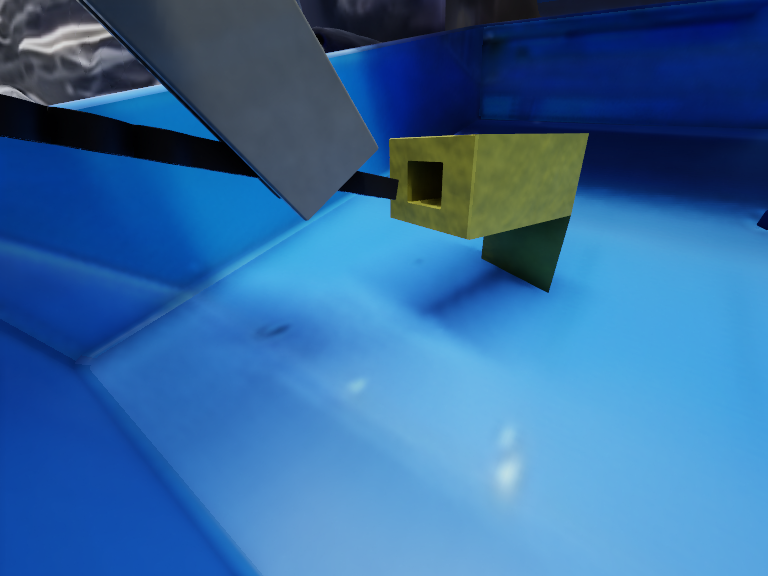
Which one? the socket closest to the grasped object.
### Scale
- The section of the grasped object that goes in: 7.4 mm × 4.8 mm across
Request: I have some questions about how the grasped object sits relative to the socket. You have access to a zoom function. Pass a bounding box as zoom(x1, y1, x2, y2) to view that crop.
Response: zoom(320, 100, 480, 260)
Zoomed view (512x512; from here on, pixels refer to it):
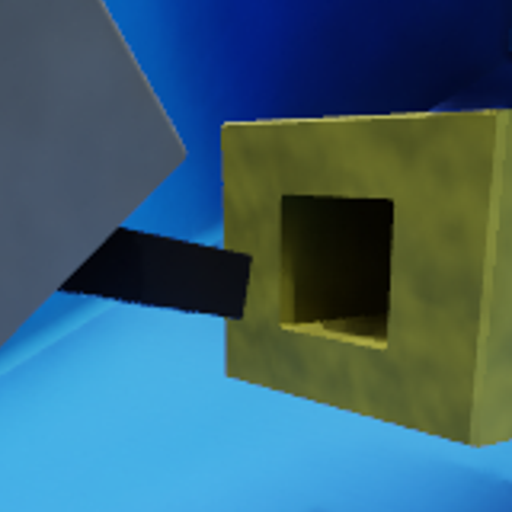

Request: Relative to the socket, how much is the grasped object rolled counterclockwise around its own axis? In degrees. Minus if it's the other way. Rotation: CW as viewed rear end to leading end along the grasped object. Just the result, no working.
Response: 3

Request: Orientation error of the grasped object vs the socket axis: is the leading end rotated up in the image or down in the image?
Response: Down

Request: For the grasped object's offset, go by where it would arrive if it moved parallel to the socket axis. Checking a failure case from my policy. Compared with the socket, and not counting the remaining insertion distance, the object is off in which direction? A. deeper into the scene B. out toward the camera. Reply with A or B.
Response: A

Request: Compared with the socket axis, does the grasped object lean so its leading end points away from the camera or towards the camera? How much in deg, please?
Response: Away, 2°
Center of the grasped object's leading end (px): [219, 285]
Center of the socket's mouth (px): [331, 269]
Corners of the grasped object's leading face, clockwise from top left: [196, 252], [252, 254], [242, 320], [188, 313]
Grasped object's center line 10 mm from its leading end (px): [108, 264]
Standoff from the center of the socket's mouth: 5.8 mm
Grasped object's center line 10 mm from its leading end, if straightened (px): [107, 297]
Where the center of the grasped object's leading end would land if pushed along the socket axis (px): [278, 278]
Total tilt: 13°
